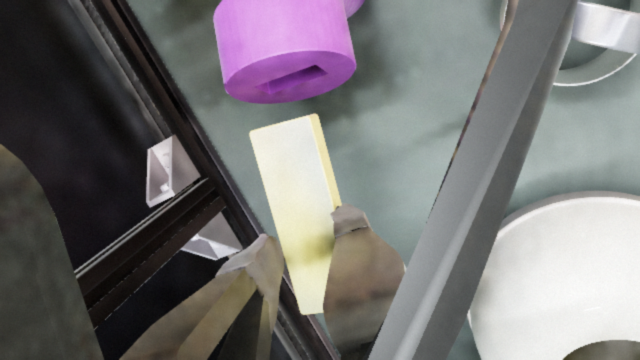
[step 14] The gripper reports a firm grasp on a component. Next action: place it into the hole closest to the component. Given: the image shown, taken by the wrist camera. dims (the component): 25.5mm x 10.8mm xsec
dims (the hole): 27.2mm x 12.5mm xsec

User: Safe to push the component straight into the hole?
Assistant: No. Tilt the component's rear end 5° to the left and 17° nearer to the camera, pivoting on its leading end. Turn it 3° anticlockwise, as seen from its rear end. Move the component 6.1 mm to the right and 2.0 mm further from the camera. Then guide it straight in.
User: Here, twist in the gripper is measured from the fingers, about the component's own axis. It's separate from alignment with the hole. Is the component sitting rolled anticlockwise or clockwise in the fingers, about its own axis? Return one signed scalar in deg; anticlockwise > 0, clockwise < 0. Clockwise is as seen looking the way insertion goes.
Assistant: +6
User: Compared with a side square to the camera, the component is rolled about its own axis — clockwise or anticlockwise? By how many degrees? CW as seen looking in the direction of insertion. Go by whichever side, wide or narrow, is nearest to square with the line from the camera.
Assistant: 22° anticlockwise
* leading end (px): x=283, y=122
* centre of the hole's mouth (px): x=291, y=80
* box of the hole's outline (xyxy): [253, 64, 328, 94]
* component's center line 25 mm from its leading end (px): x=300, y=184
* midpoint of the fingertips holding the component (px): x=308, y=227
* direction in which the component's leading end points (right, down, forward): [-0.26, -0.96, -0.14]
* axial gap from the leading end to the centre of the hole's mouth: 16.7 mm
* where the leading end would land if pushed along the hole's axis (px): x=275, y=81
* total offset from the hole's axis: 6.4 mm
